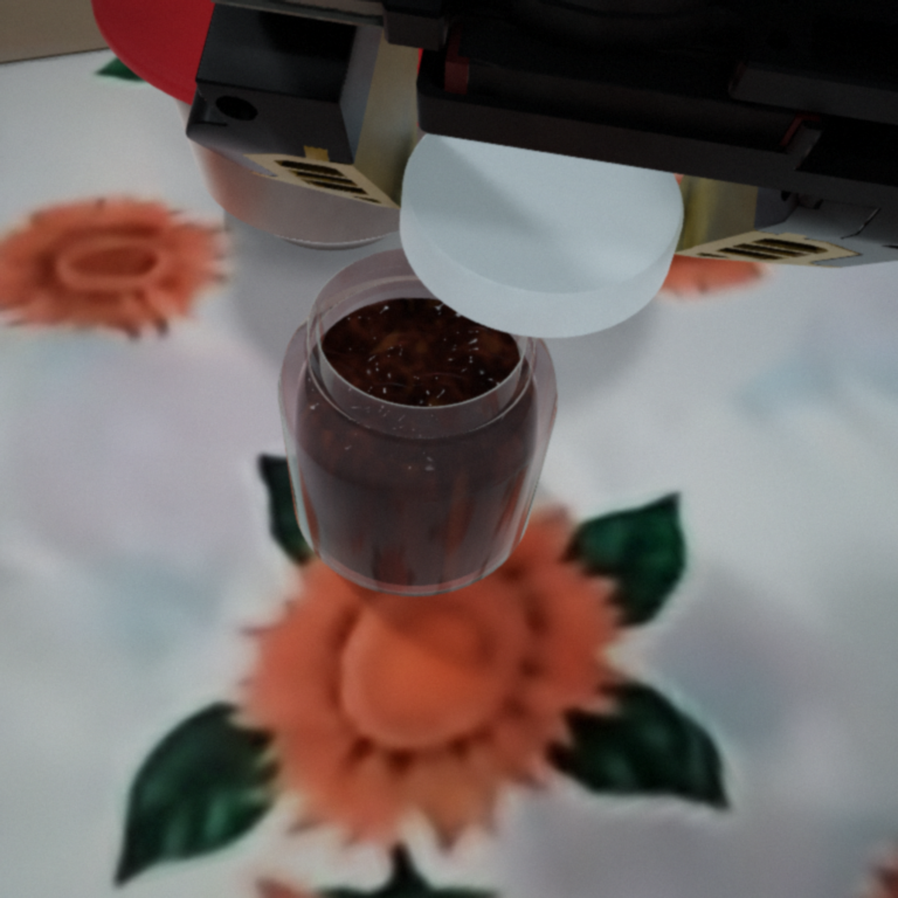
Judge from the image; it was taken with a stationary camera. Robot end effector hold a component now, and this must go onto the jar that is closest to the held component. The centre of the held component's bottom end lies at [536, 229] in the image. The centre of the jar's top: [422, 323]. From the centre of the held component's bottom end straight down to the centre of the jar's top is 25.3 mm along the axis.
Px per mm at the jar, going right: 4.5
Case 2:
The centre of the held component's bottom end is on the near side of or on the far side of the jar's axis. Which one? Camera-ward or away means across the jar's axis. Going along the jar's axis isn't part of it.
Far side
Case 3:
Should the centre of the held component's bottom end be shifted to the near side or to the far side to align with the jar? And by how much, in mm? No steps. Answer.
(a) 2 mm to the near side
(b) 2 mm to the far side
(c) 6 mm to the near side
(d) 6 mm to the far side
c
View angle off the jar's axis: 44°
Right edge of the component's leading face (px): [672, 245]
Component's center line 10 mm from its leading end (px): [543, 193]
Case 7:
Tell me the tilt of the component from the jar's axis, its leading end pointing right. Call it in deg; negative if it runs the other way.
-1
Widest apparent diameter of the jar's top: 231 px
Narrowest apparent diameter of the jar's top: 166 px
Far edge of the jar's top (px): [434, 245]
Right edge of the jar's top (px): [538, 335]
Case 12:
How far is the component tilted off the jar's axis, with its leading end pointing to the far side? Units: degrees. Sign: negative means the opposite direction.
5
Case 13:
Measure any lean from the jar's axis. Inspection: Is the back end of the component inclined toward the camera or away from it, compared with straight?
The back end is inclined 5° toward the camera.
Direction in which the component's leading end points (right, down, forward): [-0.07, 0.52, 0.85]
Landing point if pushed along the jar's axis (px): [522, 315]
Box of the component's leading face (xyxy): [400, 134, 672, 337]
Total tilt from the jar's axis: 5°
